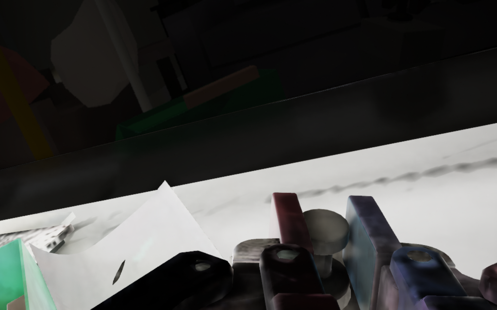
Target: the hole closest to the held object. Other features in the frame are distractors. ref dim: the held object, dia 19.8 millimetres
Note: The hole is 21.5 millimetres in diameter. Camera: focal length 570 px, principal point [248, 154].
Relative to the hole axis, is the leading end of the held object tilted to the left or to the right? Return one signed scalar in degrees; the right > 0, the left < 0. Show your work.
Leading end at [316, 281]
20 mm back along its center line: [321, 229]
If it were straight, that would be at [321, 230]
The difference has a component of 0.1 px to the left
At about 3.51 px/mm, that's 0.1 / 3.51 = 0.0 mm
Its rear end leans asin(0.0 / 20) = 0° that way
So: 0

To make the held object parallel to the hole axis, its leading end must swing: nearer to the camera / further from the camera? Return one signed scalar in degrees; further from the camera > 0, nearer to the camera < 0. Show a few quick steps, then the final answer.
If it were straight, the held object would be seen about 47° from end-on
It's seen about 48° from end-on
Its rear end leans 48 - 47 = 1° further from the camera, so its leading end points nearer to the camera
So: 1

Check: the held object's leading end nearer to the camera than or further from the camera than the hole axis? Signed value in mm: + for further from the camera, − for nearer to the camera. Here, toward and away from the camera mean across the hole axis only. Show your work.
Leading end at [316, 281], hole at [315, 289]
Gap along the axis ≈ 1.7 mm
Pushed straight in, it lands at [316, 285]
Its miss has a component of 3.9 px further from the camera
Scale that way ≈ 2.3 px/mm
Offset = 3.9 / 2.3 = 1.7 mm
So: 1.7

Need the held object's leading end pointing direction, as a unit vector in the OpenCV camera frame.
[-0.01, 0.86, 0.50]

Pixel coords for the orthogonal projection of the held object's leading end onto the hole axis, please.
[315, 285]
